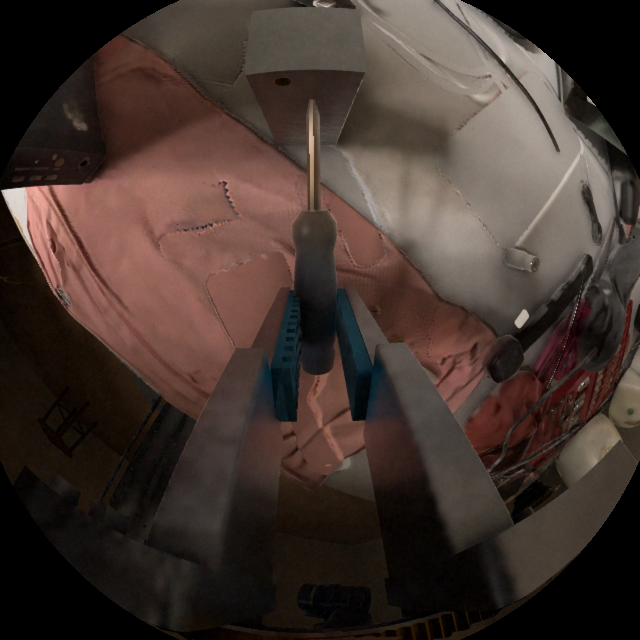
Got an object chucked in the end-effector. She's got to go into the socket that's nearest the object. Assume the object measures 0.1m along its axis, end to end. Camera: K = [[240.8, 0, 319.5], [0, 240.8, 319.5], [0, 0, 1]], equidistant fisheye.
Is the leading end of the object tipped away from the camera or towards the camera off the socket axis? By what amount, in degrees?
9° towards

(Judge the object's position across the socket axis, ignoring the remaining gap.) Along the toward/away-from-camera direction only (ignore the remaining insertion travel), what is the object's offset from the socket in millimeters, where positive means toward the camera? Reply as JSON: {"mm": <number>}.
{"mm": -7.5}

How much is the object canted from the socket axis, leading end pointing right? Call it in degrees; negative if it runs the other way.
-1

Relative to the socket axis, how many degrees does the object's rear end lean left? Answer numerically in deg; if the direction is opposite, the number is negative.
-1

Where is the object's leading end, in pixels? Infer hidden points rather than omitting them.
(312, 99)

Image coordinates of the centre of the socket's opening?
(282, 81)

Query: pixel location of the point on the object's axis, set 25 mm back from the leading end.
(314, 174)

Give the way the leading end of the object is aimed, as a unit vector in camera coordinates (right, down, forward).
[-0.02, -0.84, -0.54]

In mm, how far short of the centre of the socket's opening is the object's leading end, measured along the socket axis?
2.2 mm

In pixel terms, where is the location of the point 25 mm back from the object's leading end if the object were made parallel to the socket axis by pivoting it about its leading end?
(313, 173)

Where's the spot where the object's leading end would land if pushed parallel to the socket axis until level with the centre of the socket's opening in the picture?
(312, 93)
